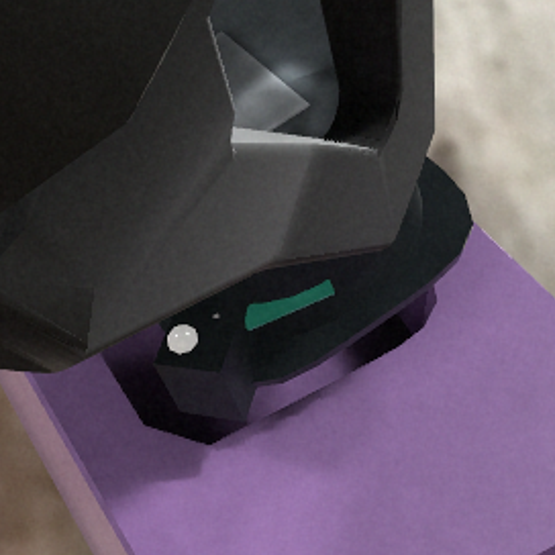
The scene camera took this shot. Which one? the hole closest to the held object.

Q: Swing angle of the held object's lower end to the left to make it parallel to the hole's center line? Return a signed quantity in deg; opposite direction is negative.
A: 16
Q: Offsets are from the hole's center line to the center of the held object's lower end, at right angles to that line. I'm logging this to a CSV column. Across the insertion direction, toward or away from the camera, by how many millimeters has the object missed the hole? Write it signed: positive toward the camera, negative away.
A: 2.3
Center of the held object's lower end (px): [267, 238]
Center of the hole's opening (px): [236, 268]
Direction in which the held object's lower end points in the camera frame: [0.35, 0.70, 0.63]
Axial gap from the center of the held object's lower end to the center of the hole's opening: 7.9 mm
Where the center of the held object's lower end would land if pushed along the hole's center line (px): [267, 284]
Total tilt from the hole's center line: 16°
